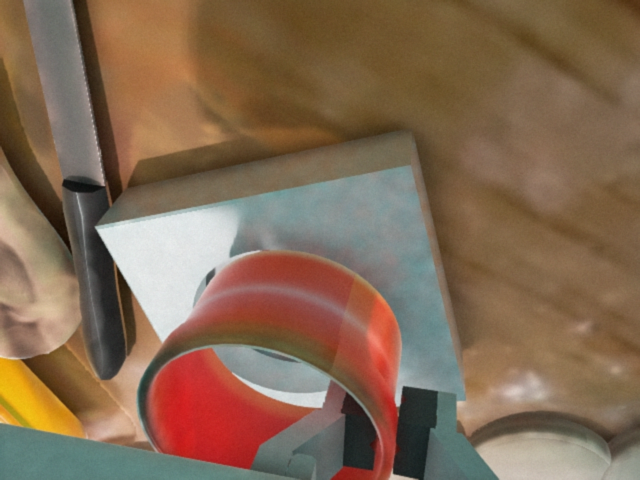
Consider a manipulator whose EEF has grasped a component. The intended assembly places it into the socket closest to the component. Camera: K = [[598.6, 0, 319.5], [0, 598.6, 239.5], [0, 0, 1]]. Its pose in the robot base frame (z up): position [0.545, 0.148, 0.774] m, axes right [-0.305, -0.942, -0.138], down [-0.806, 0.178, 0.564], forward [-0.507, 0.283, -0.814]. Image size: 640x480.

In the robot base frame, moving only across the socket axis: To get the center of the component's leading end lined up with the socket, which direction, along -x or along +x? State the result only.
-x

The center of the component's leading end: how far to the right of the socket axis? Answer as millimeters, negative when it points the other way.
+4.7

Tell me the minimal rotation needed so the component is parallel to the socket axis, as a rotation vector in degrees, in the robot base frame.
[3, -3, 0]

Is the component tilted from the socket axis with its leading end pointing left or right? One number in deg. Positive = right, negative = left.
+5

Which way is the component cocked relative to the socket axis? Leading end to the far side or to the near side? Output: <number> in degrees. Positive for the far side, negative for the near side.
+1

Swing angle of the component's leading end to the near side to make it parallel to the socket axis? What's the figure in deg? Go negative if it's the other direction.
+1

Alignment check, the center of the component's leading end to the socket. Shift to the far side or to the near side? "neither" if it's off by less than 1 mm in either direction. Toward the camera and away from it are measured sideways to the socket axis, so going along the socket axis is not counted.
far side

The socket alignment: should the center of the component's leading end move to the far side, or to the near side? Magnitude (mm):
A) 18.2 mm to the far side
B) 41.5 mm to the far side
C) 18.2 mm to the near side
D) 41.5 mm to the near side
A

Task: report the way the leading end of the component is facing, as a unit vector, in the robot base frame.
[-0.06, -0.06, -1.00]

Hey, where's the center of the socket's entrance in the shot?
[286, 327]

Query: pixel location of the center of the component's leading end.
[298, 336]

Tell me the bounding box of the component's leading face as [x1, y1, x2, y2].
[200, 250, 401, 409]

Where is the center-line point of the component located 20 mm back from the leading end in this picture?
[281, 382]

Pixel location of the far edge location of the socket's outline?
[270, 389]

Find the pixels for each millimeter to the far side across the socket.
2.0

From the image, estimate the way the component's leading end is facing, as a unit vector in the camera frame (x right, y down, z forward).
[0.21, -0.53, 0.82]

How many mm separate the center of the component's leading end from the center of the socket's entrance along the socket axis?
21.2 mm

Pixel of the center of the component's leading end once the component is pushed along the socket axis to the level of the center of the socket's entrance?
[308, 294]

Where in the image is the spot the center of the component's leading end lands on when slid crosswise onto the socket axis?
[274, 371]

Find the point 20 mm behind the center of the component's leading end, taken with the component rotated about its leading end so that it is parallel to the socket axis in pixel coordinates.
[286, 384]
